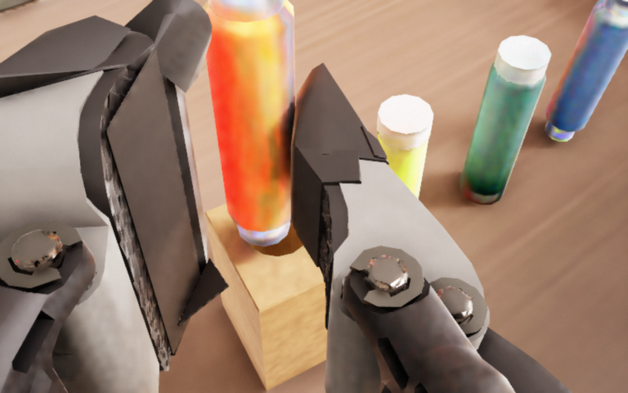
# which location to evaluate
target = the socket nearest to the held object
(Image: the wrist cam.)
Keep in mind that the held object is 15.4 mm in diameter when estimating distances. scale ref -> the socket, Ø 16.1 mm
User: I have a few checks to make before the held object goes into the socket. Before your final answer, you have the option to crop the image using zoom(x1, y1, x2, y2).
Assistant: zoom(40, 20, 410, 390)
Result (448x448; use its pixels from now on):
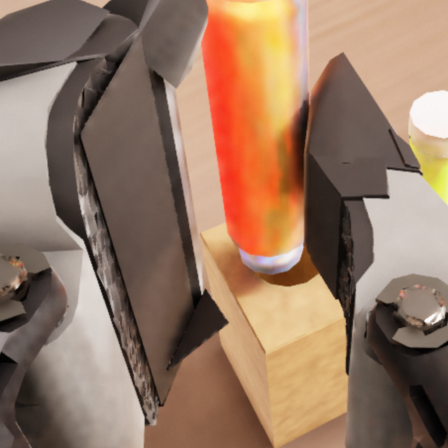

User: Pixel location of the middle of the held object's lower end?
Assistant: (271, 249)

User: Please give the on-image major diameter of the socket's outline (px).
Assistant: 81

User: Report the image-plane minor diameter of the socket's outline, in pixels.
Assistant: 66

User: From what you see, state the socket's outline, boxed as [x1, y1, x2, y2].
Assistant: [247, 219, 327, 286]

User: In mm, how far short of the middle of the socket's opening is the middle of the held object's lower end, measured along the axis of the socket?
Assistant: 6 mm

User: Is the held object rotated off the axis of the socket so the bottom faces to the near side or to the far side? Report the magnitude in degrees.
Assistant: 5° to the near side

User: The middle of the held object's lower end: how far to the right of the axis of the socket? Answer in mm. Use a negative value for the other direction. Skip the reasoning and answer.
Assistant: -3

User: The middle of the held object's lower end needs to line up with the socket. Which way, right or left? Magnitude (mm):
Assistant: 3 mm right

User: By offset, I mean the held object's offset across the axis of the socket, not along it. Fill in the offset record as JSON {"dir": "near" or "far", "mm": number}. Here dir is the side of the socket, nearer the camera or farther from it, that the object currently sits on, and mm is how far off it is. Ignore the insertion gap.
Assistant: {"dir": "near", "mm": 3}

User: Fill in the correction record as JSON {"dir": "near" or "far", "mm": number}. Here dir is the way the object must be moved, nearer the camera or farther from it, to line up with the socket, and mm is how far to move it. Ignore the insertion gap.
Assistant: {"dir": "far", "mm": 3}

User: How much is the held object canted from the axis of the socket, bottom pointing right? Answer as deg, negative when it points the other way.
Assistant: 0
